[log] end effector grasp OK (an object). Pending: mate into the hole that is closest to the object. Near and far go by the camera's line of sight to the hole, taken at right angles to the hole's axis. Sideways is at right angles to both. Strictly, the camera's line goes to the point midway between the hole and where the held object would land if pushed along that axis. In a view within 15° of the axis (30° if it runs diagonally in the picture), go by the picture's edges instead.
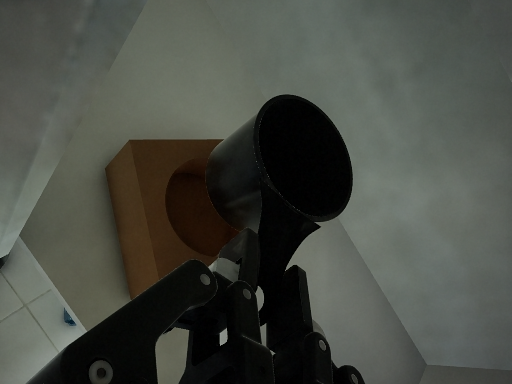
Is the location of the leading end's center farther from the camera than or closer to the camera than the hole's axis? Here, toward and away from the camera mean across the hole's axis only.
farther
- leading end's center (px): (247, 186)
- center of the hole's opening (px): (213, 205)
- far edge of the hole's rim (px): (247, 187)
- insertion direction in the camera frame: [-0.59, 0.29, 0.75]
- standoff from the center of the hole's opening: 25.4 mm
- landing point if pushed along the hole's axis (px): (228, 196)
